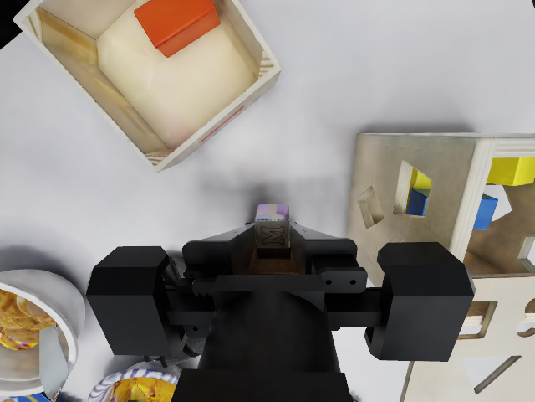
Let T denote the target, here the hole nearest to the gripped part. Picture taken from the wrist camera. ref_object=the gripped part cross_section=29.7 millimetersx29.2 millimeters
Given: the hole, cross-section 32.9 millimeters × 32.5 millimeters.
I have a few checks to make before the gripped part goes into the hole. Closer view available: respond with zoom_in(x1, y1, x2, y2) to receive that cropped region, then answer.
zoom_in(220, 170, 320, 270)
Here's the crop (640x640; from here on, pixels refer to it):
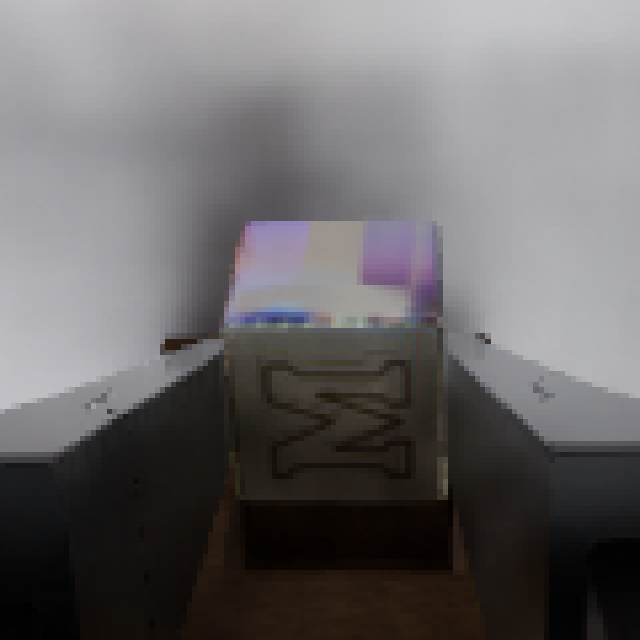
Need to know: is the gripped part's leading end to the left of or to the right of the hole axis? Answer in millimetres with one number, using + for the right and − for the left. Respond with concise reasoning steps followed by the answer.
Leading end at x=344, y=441, hole at x=344, y=509
Gap along the axis ≈ 5.5 mm
Pushed straight in, it lands at x=345, y=474
Its miss has a component of 1.3 px to the right
Scale that way ≈ 6.77 px/mm
Offset = 1.3 / 6.77 = 0.2 mm
So: 0.2
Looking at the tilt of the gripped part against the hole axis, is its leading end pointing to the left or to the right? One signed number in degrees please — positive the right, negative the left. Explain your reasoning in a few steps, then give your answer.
Leading end at x=344, y=441
30 mm back along its center line: x=336, y=267
If it were straight, that would be at x=341, y=251
The difference has a component of 4.6 px to the left
At about 7.05 px/mm, that's 4.6 / 7.05 = 0.7 mm
Its rear end leans asin(0.7 / 30) = 1° that way, so its leading end points to the right
So: 1
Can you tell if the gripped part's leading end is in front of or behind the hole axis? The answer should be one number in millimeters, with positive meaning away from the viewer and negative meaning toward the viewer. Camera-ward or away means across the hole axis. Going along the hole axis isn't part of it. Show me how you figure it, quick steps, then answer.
Leading end at x=344, y=441, hole at x=344, y=509
Gap along the axis ≈ 5.5 mm
Pushed straight in, it lands at x=345, y=474
Its miss has a component of 34.6 px away from the viewer
Scale that way ≈ 3.39 px/mm
Offset = 34.6 / 3.39 = 10.2 mm
So: 10.2
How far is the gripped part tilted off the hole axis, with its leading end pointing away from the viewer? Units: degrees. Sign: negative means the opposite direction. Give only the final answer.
10
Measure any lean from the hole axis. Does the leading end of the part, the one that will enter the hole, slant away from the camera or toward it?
away
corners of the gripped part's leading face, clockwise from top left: x=255, y=385, x=441, y=384, x=446, y=505, x=236, y=505
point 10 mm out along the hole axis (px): x=343, y=446
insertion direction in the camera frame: [0.02, 0.95, 0.30]
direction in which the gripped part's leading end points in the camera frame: [0.05, 0.89, 0.46]
